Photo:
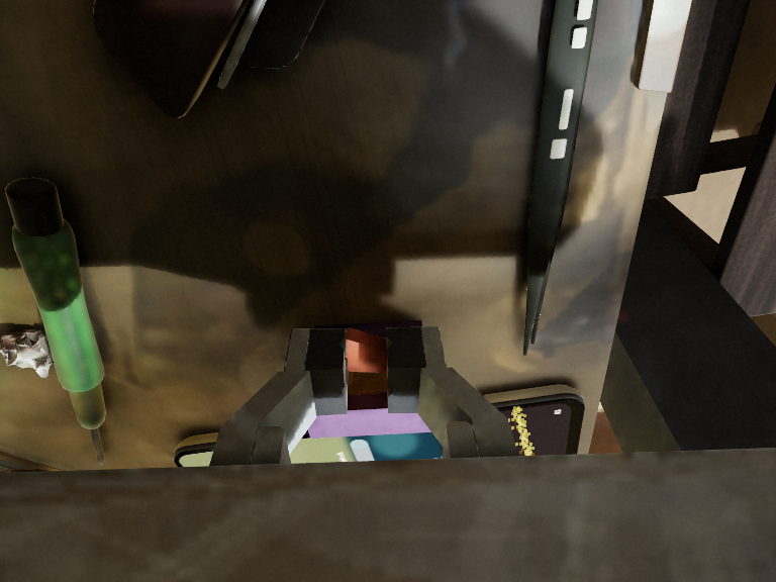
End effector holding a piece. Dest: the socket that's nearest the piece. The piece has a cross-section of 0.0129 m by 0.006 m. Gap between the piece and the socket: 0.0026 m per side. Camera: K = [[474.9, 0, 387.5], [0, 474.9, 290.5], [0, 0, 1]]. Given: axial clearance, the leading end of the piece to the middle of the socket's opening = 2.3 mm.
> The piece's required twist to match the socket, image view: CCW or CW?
CCW
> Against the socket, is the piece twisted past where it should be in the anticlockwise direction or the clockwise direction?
clockwise
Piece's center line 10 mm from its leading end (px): (364, 343)
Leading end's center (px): (367, 366)
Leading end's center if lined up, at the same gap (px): (374, 370)
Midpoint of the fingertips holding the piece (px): (366, 341)
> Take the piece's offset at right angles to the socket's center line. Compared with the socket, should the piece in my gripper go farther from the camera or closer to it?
It should go closer to the camera.
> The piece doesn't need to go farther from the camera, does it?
No, it doesn't.
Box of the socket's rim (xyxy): [343, 360, 406, 392]
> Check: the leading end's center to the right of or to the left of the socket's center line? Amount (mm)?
Left, 1.8 mm
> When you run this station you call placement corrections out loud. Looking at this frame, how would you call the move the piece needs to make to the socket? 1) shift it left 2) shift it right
2
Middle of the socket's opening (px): (374, 375)
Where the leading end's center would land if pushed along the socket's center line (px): (368, 371)
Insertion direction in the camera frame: [0.05, 0.75, 0.66]
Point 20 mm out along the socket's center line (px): (369, 328)
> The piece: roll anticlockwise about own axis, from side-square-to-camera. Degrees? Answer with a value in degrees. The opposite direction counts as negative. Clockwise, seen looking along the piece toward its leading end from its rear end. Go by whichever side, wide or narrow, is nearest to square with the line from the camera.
-13
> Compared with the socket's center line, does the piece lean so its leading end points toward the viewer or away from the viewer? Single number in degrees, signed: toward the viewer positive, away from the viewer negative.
1
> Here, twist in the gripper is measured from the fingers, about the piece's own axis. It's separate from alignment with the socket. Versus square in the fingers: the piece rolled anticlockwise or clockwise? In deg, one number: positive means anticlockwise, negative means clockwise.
-8
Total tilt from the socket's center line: 1°
